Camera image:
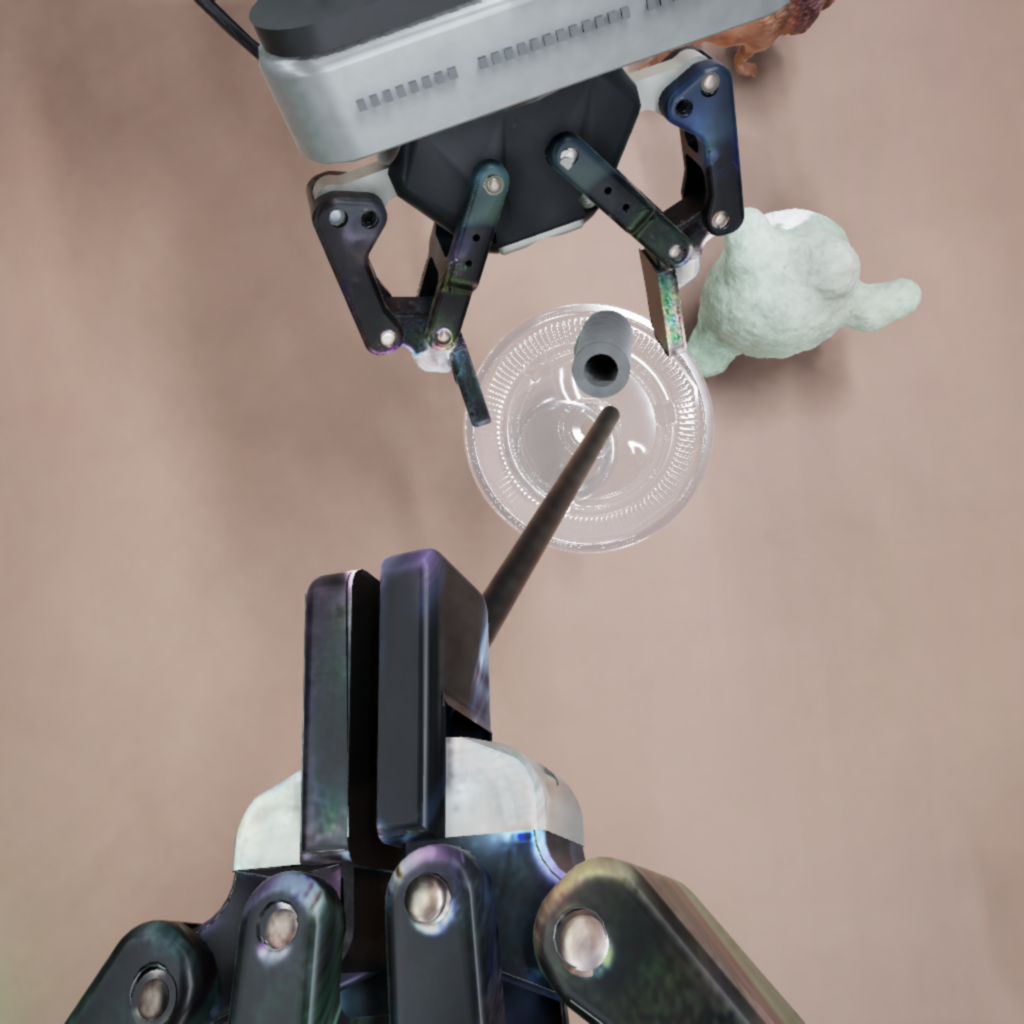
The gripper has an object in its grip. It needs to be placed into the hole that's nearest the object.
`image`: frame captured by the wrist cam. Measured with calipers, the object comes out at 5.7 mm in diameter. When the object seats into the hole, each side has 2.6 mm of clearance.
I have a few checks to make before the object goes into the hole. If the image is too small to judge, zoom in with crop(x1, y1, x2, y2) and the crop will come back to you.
crop(530, 320, 700, 490)
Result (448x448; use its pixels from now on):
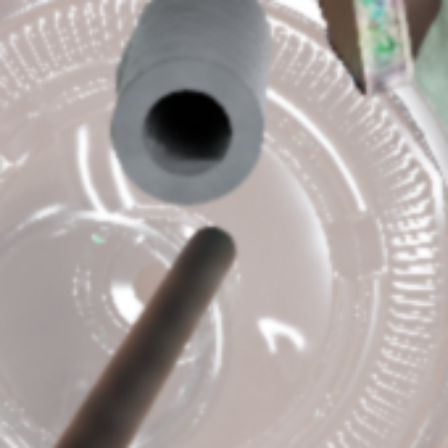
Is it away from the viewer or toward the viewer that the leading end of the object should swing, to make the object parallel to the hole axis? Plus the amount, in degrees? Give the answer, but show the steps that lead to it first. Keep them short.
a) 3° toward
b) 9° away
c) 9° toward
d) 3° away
If it were straight, the object would be seen about 19° from end-on
It's seen about 16° from end-on
Its tail end leans 19 - 16 = 3° toward the viewer, so its leading end points away from the viewer
Answer: a
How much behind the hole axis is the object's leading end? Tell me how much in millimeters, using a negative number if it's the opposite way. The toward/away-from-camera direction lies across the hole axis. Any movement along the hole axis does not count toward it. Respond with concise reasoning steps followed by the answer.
Leading end at (211, 251), hole at (187, 133)
Gap along the axis ≈ 24.8 mm
Pushed straight in, it lands at (219, 184)
Its miss has a component of 46.1 px away from the viewer
Scale that way ≈ 7.87 px/mm
Offset = 46.1 / 7.87 = 5.9 mm
Answer: 5.9
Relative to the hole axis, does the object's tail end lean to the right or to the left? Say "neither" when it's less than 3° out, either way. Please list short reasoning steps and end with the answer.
Leading end at (211, 251)
50 mm back along its center line: (134, 377)
If it were straight, that would be at (190, 422)
The difference has a component of 61.6 px to the left
At about 10.4 px/mm, that's 61.6 / 10.4 = 5.9 mm
Its tail end leans asin(5.9 / 50) = 7° that way, so its leading end points to the right
Answer: Left
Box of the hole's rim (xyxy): [142, 89, 231, 176]
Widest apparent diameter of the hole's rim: 90 px
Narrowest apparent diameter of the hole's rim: 86 px
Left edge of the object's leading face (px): (186, 246)
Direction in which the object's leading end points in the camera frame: [0.24, -0.34, 0.91]
